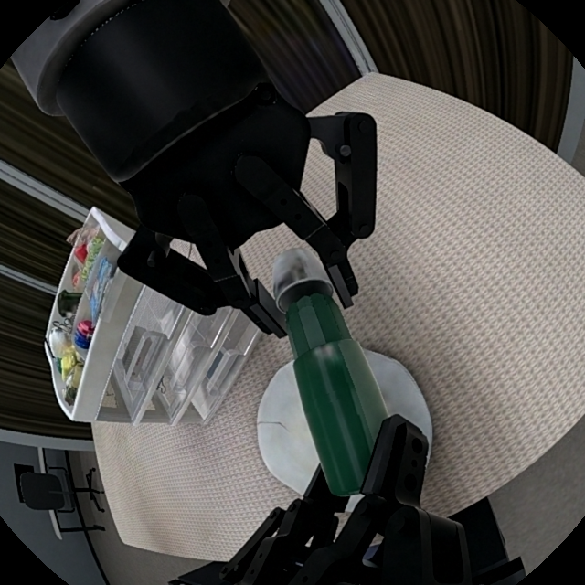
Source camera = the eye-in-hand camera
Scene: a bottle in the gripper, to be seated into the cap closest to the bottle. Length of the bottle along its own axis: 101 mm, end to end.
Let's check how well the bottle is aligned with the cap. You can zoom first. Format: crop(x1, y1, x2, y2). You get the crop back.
crop(120, 190, 440, 510)
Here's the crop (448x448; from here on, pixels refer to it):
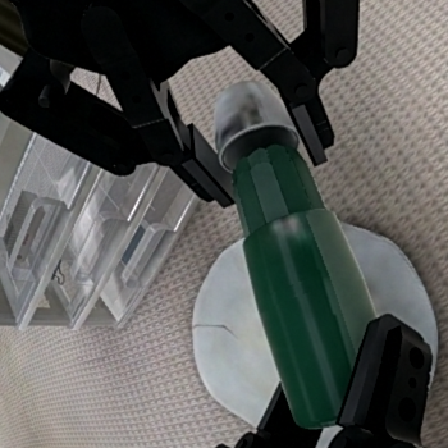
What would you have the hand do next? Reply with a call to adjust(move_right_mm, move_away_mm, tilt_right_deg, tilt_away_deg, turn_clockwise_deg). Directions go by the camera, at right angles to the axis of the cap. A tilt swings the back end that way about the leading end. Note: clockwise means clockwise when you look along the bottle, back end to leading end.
adjust(-0.3, 7.6, 0, -1, 0)
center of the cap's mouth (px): [260, 151]
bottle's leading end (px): [266, 166]
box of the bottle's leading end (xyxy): [231, 143, 300, 185]
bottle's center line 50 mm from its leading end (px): [305, 278]
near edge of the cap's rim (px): [253, 129]
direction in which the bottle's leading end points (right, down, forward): [-0.25, -0.77, 0.58]
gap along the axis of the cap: 12.9 mm
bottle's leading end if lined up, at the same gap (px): [268, 174]
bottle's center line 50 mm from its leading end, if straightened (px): [304, 278]
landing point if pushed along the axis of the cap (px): [258, 142]
